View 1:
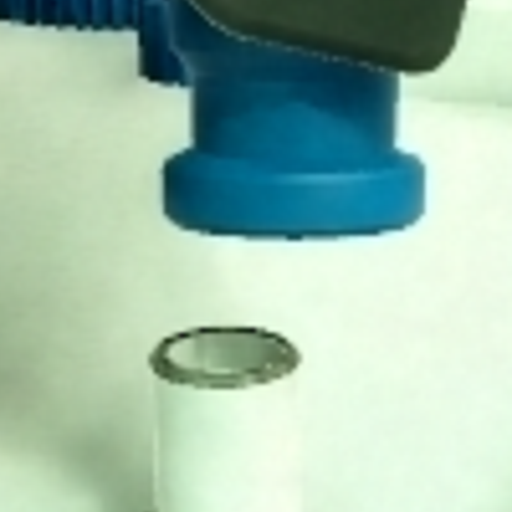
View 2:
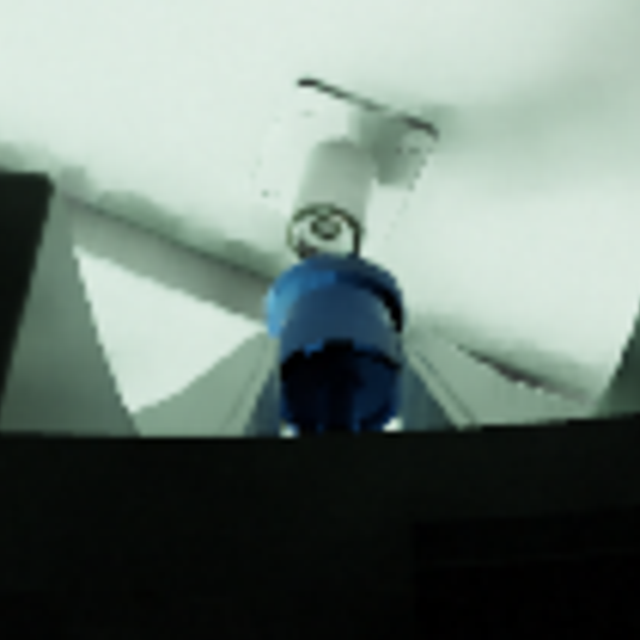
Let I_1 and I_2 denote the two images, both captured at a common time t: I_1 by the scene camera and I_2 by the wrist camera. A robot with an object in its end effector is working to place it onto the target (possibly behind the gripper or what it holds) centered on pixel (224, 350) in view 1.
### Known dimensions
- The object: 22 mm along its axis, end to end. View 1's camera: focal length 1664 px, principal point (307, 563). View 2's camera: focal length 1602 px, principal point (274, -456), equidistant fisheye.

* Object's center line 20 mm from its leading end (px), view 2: (339, 427)
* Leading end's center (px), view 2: (336, 304)
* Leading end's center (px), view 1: (293, 221)
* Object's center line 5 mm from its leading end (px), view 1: (294, 127)
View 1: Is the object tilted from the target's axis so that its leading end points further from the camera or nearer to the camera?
Nearer
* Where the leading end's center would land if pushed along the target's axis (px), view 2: (343, 269)
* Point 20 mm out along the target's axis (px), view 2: (298, 349)
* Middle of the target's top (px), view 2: (323, 238)
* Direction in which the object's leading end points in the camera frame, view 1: [-0.01, 0.94, 0.35]
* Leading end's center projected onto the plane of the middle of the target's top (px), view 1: (294, 335)
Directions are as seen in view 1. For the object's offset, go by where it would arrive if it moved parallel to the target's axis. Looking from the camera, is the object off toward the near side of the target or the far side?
Far side
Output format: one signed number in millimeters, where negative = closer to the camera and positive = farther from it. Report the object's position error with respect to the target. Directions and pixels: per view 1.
2
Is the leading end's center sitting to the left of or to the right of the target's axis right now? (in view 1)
Right
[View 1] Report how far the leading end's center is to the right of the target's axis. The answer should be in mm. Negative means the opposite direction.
4
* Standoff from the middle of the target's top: 7 mm
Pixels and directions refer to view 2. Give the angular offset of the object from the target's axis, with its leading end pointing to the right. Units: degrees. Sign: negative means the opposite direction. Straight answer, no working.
-8
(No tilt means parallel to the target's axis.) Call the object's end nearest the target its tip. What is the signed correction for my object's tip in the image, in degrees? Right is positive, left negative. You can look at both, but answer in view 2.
8°
